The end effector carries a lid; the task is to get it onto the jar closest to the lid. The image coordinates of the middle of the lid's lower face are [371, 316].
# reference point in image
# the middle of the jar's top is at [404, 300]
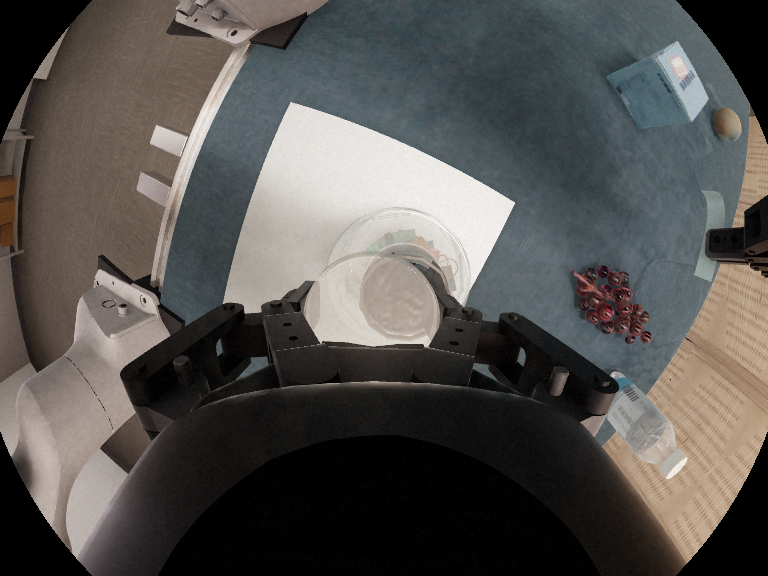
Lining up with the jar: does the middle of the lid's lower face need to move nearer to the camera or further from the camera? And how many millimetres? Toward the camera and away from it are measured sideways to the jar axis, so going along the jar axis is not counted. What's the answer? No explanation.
3.4 mm further

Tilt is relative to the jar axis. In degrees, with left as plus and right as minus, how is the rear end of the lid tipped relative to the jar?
-5°

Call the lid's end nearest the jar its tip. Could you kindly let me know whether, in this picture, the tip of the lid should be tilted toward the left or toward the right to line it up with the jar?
The tip should be tilted toward the right.
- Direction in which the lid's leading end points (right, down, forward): [-0.04, -0.29, 0.96]
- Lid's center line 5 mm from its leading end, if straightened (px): [370, 320]
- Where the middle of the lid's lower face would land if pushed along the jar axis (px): [377, 292]
